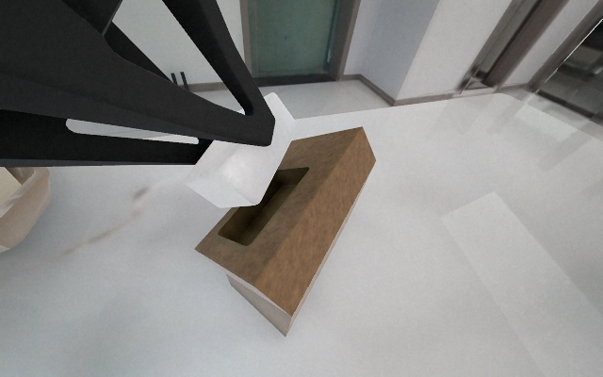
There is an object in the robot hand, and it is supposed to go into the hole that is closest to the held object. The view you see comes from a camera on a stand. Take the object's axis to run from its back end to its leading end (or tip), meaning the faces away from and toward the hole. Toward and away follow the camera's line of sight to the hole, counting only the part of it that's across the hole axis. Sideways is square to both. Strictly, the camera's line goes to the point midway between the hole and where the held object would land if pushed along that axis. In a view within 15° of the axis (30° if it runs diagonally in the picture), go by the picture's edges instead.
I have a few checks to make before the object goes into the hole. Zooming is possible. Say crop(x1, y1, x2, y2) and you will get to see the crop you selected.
crop(190, 80, 380, 270)
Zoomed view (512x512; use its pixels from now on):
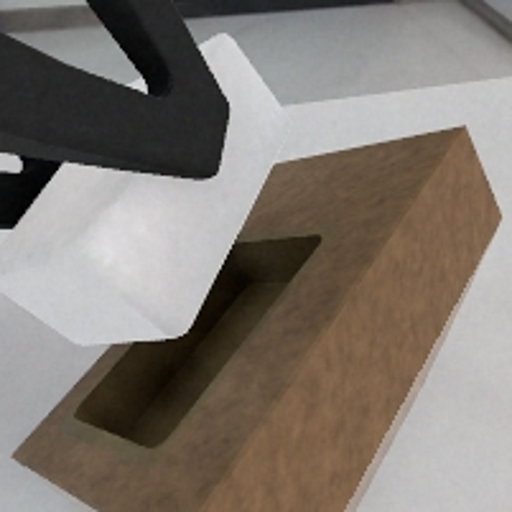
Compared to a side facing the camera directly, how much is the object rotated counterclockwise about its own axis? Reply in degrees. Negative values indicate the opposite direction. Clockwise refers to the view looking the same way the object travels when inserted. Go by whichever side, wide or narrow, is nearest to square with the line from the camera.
36
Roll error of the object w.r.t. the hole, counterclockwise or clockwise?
counterclockwise
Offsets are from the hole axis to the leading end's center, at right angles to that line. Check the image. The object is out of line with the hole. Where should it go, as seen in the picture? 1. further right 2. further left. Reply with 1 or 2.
2
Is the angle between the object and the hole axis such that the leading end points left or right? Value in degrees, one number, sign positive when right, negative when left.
7
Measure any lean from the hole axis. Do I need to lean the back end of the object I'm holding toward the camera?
No.
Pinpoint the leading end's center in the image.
(191, 232)
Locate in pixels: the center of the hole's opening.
(199, 324)
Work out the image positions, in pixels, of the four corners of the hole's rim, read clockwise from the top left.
(223, 241), (326, 234), (161, 453), (69, 416)
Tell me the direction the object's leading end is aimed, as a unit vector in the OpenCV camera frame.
[0.54, 0.59, 0.59]
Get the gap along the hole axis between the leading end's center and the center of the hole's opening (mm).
18 mm
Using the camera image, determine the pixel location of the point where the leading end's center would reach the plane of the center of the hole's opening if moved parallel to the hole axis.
(238, 294)
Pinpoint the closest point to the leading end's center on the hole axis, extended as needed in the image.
(148, 263)
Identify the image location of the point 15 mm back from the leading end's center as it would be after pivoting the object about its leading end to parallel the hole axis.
(144, 170)
